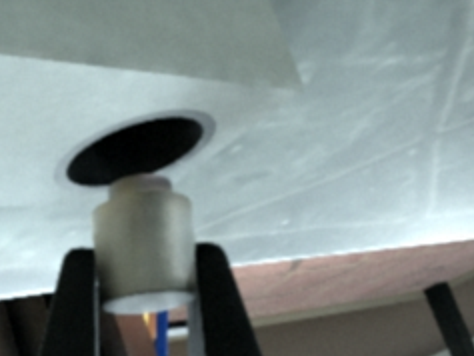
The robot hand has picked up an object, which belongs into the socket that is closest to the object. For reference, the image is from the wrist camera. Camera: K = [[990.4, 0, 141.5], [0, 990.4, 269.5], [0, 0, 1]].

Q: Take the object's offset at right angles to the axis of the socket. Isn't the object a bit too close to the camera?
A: No

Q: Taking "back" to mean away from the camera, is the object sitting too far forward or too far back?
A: too far back

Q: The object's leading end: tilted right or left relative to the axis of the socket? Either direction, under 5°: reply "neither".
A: Right

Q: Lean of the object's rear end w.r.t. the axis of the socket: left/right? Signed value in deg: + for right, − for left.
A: -11
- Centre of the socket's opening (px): [135, 153]
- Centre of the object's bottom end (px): [138, 184]
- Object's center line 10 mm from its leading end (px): [148, 264]
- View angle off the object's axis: 70°
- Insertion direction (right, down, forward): [-0.30, -0.92, 0.26]
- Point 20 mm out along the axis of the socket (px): [190, 317]
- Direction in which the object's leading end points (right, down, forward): [-0.11, -0.96, 0.26]
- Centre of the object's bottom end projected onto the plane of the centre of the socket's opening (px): [135, 174]
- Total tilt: 11°
